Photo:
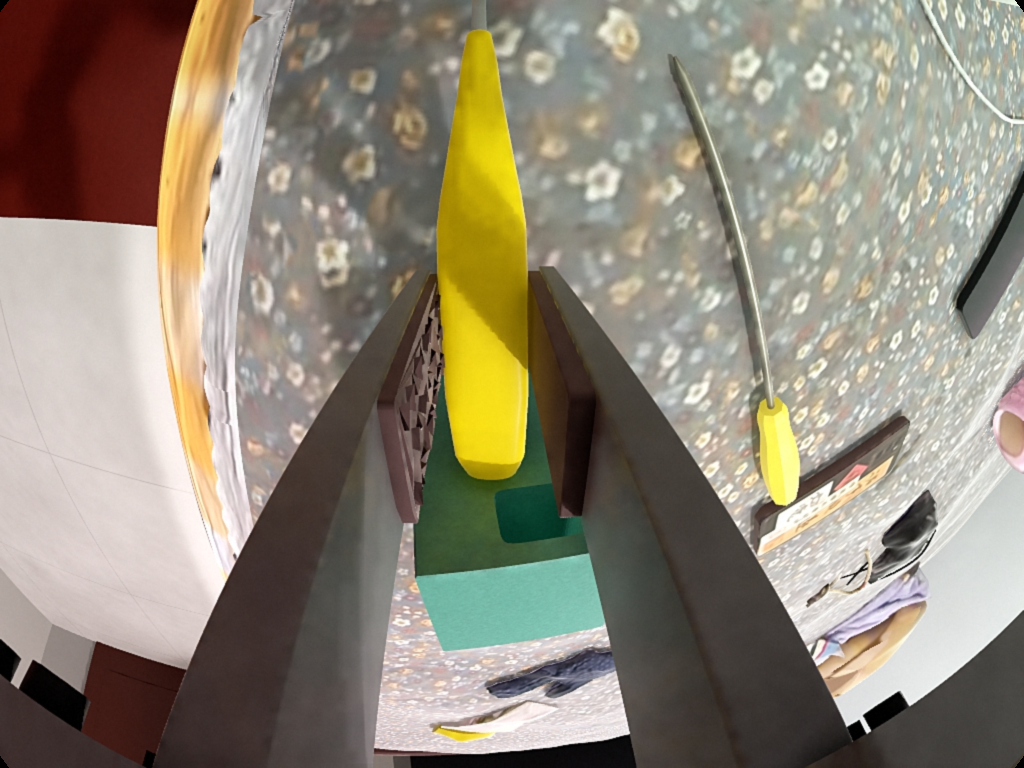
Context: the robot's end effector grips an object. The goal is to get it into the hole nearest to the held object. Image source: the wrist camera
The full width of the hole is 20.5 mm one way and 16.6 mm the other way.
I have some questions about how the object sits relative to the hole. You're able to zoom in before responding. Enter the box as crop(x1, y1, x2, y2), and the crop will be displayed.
crop(290, 240, 740, 690)
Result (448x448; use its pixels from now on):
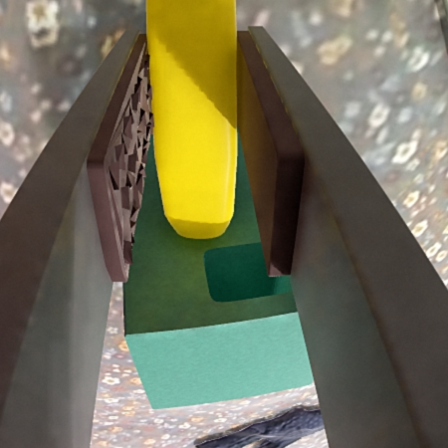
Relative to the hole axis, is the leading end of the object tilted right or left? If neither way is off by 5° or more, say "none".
none
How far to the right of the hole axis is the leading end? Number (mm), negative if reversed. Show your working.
Leading end at [200, 226], hole at [248, 270]
Gap along the axis ≈ 1.7 mm
Pushed straight in, it lands at [200, 231]
Its miss has a component of 47.7 px left
Scale that way ≈ 3.98 px/mm
Offset = 47.7 / 3.98 = 12.0 mm
So: -12.0
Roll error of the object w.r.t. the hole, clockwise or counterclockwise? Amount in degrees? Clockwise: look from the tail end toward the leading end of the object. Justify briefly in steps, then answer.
Across its leading end, its midline runs from [174, 226] to [227, 226]
Matched to the hole, that would run from [174, 229] to [227, 223]
So it's rolled about 11° clockwise
So: Clockwise, 11°
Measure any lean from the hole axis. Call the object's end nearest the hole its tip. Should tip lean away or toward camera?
away
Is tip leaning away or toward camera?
toward
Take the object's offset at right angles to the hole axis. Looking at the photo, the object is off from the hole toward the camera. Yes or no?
No
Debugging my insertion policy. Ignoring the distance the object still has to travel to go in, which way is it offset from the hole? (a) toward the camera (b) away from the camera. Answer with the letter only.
b
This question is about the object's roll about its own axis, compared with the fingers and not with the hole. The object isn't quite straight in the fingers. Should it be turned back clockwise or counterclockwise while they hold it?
It should be turned back counterclockwise, 5 degrees.
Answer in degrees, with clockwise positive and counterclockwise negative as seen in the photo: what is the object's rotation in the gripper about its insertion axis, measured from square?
+5°
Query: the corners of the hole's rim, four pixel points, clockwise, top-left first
[201, 249], [280, 239], [298, 290], [211, 304]
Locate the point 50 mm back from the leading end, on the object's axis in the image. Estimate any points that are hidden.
[193, 32]
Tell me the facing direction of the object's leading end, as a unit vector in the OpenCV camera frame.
[0.01, 0.89, 0.45]
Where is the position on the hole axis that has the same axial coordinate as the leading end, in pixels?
[248, 265]
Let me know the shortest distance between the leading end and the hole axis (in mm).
17.4 mm
